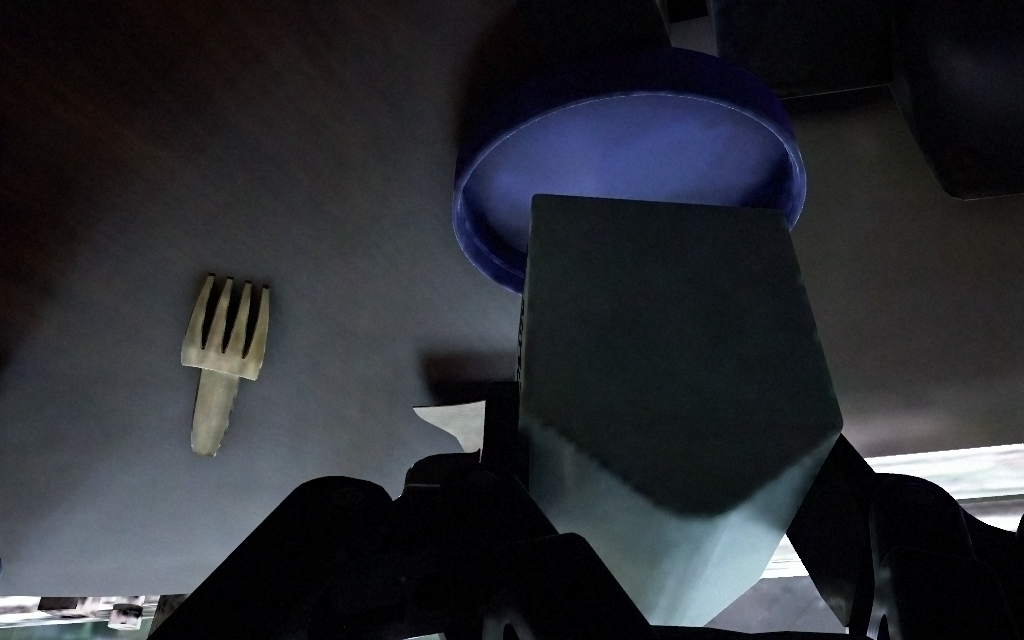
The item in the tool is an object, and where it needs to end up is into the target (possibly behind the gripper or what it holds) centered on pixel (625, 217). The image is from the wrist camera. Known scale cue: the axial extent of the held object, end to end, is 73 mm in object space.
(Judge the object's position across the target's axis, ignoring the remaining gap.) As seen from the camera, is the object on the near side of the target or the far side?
near

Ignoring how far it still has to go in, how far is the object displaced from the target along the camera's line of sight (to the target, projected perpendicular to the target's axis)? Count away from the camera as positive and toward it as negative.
-23.7 mm

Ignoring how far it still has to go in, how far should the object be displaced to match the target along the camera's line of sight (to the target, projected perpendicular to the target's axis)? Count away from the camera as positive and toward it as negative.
+23.7 mm

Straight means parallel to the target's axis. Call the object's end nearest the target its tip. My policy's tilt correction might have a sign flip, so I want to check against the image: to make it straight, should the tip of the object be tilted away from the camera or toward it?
The tip should be tilted toward the camera.

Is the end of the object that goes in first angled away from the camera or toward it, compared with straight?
away
